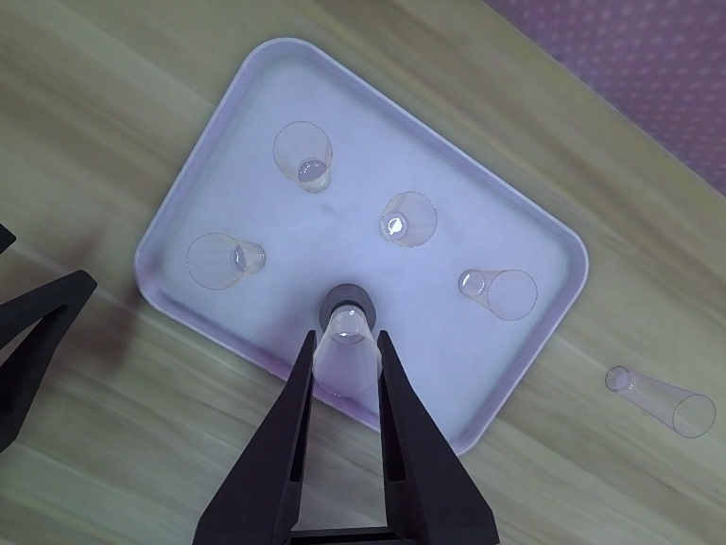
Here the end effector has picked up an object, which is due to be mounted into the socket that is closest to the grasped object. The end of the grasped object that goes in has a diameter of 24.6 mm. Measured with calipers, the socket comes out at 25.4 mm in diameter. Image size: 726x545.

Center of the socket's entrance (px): (347, 317)
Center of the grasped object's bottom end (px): (348, 321)
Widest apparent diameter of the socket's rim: 36 px
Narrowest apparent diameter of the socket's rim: 35 px
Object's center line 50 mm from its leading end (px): (346, 360)
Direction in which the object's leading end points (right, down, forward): [-0.04, -0.19, 0.98]

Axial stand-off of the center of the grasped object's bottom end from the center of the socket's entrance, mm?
Hard to tell from this far: probably 8 to 28 mm. A closer look would help.
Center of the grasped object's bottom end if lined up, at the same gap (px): (347, 321)
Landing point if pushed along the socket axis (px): (348, 316)

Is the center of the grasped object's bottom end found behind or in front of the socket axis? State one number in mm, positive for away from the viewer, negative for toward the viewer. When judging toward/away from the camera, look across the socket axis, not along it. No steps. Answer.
0

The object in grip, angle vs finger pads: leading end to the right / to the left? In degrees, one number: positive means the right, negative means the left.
2

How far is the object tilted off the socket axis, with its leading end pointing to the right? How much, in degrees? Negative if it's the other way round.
1

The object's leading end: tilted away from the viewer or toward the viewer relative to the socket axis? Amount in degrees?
Toward, 5°
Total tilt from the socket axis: 6°
